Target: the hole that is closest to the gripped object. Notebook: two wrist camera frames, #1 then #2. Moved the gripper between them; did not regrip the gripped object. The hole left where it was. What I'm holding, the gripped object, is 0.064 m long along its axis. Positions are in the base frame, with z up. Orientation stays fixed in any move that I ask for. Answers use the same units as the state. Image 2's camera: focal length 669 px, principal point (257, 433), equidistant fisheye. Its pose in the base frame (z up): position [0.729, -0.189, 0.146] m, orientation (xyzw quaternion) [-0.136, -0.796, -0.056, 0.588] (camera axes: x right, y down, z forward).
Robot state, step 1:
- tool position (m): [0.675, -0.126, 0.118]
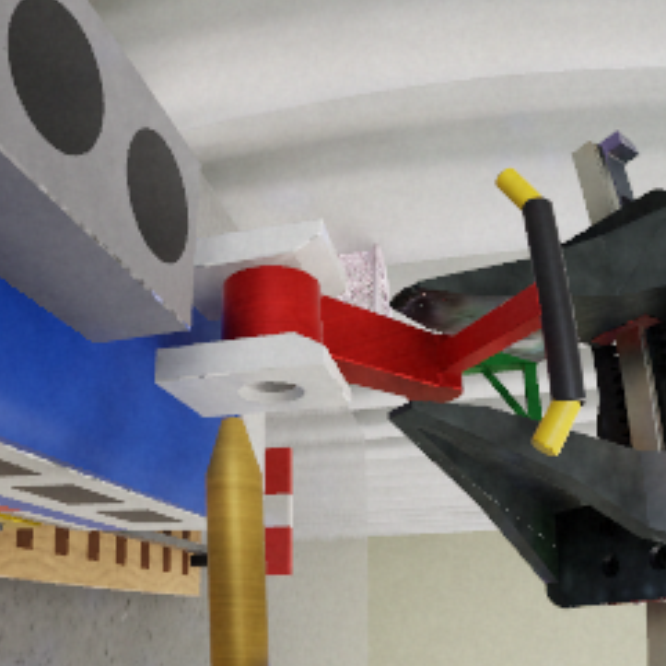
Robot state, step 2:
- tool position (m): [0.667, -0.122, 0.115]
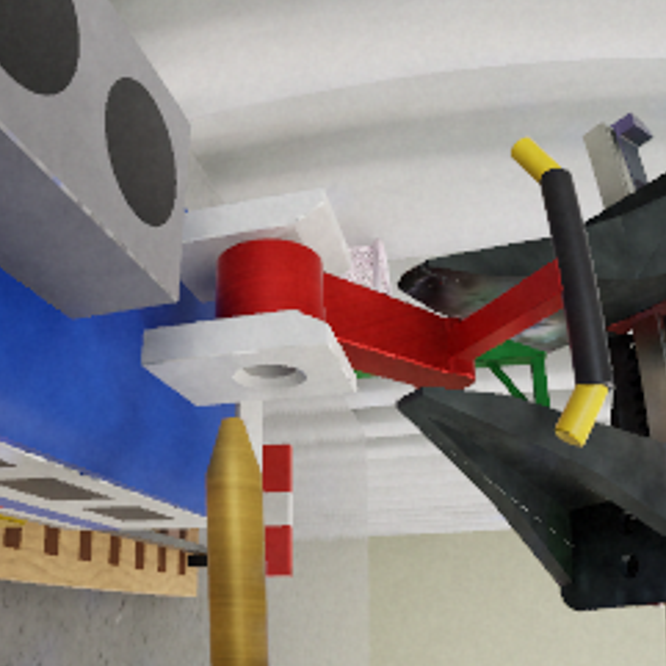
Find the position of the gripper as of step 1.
[0.675, -0.126, 0.118]

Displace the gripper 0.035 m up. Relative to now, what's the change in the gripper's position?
[0.000, 0.000, 0.035]
